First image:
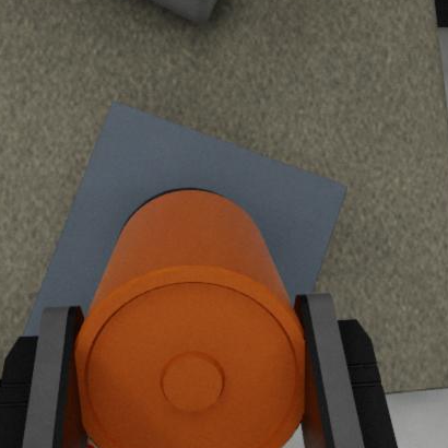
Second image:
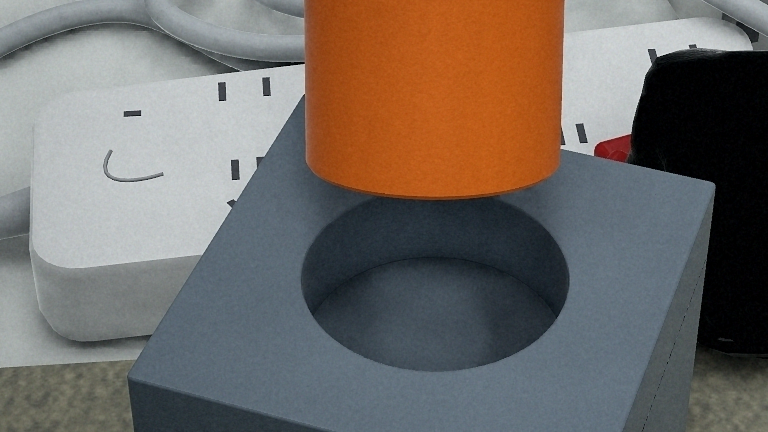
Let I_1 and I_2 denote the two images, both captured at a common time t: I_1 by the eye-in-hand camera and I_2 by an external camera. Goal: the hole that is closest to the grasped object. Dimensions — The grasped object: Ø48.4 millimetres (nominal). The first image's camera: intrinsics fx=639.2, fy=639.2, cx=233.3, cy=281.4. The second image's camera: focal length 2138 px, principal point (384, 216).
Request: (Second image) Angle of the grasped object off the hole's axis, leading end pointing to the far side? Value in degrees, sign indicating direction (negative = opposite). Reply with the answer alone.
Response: -23
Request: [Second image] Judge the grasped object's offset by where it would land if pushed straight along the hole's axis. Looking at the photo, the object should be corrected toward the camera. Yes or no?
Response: Yes
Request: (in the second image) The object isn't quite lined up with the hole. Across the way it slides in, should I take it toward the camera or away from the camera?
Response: toward
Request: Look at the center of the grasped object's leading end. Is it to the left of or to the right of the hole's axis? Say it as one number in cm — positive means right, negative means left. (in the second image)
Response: -0.06
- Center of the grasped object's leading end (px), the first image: (191, 265)
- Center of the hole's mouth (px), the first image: (189, 260)
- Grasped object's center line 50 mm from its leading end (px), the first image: (192, 324)
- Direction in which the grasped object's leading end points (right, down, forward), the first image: [-0.07, -0.31, 0.95]
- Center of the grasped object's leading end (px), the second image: (432, 161)
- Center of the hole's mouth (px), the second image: (435, 274)
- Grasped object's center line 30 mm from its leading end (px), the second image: (434, 7)
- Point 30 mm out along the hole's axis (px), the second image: (435, 158)
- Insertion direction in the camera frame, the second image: [0.01, 0.75, 0.66]
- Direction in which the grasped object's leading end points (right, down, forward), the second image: [0.00, 0.95, 0.31]
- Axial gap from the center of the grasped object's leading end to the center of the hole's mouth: 2.51 cm
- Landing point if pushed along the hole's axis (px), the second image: (432, 258)
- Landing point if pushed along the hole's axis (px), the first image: (190, 273)
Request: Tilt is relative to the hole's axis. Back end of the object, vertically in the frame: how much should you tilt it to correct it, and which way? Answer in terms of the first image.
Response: 23°, up
